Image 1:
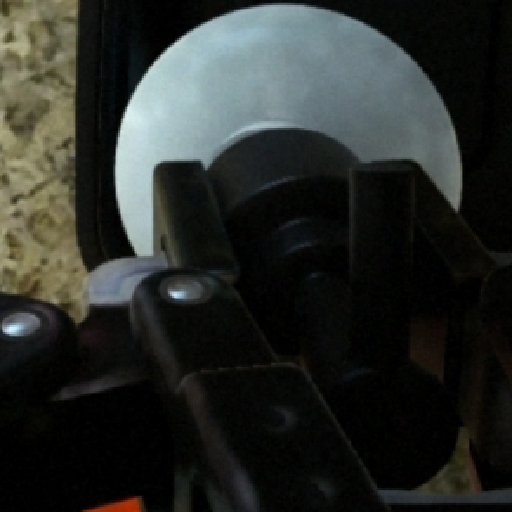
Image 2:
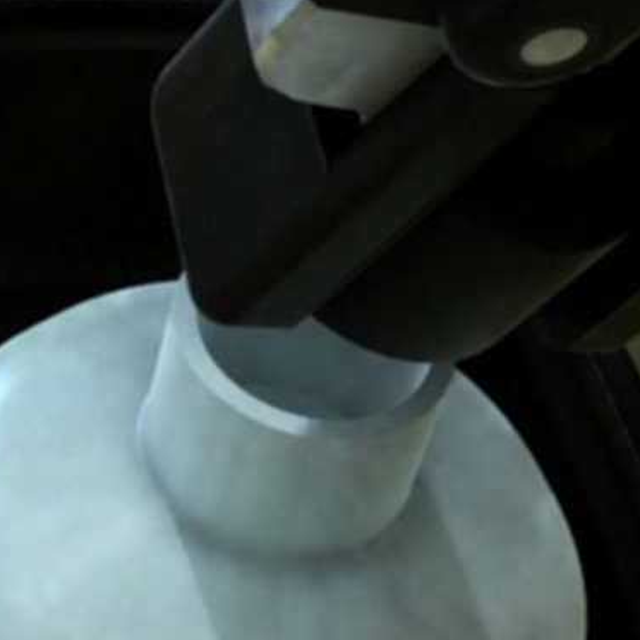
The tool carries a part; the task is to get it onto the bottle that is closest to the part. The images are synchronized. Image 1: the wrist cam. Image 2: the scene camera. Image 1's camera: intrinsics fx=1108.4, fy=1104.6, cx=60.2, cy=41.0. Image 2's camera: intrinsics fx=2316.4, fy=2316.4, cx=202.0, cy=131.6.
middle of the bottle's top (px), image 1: x=269, y=201
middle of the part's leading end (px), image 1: x=283, y=210
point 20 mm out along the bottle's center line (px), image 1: x=261, y=219
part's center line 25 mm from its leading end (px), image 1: x=320, y=293
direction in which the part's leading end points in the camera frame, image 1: [0.00, -0.28, 0.96]
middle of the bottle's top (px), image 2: x=315, y=326
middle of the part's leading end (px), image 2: x=378, y=210
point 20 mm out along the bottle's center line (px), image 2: x=368, y=151
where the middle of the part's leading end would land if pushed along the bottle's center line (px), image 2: x=344, y=319
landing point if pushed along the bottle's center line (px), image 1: x=287, y=199
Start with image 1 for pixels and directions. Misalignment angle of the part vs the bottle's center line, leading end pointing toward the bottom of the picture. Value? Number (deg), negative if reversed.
-17
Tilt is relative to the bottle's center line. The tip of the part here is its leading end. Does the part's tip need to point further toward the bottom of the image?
Yes
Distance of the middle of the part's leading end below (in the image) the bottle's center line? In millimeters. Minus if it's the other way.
-0.4
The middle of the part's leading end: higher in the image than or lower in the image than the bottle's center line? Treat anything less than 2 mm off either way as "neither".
neither
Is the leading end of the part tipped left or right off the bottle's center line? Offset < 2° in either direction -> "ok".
left
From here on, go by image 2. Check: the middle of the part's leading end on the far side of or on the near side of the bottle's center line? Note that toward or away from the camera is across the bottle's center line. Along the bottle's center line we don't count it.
far side
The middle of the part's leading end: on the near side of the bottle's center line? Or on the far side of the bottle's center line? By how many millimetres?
1.8 mm to the far side
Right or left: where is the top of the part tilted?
right
